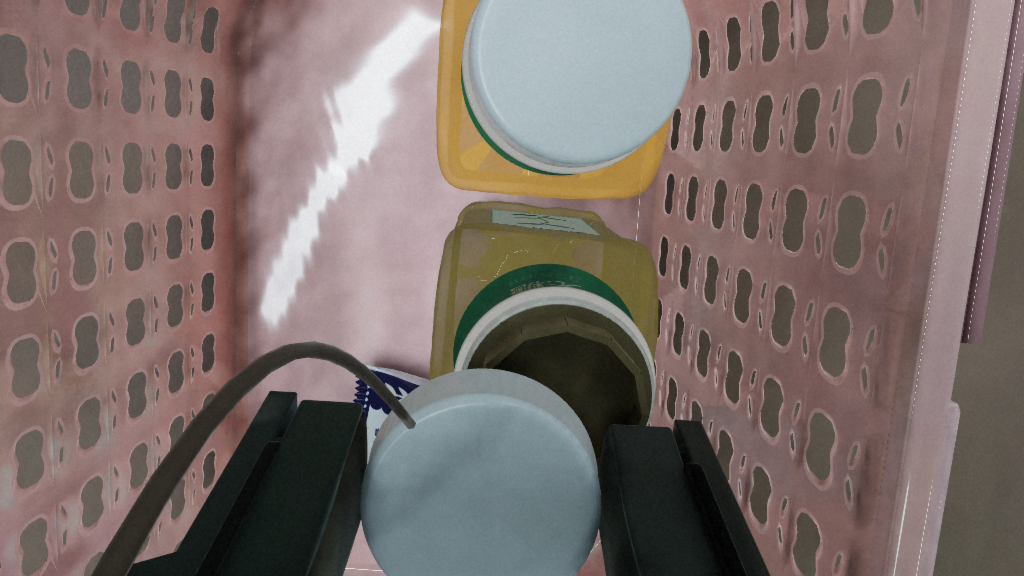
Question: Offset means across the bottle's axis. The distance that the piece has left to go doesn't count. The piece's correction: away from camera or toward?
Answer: Toward the camera.
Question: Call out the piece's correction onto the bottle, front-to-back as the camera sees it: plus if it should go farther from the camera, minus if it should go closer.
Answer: -5 mm
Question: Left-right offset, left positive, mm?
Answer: 15 mm
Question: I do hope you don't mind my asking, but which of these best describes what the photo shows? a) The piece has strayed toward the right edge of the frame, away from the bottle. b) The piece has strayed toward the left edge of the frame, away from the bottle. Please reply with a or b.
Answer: b
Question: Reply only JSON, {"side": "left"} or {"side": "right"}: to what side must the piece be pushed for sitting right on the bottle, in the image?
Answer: {"side": "right"}
